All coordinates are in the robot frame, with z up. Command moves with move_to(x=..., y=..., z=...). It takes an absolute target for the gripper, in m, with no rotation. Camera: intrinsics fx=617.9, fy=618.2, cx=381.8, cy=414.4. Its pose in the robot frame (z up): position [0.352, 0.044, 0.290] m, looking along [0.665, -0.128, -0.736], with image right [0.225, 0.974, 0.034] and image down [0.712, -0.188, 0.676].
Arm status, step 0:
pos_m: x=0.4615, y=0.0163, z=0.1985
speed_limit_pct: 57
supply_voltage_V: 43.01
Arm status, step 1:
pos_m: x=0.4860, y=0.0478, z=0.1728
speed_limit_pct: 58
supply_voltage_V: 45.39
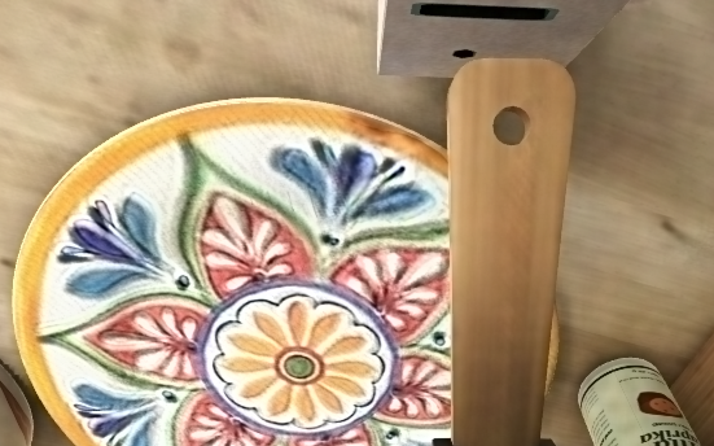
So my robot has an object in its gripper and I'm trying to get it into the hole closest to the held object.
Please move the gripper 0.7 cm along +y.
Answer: move_to(x=0.4860, y=0.0548, z=0.1728)
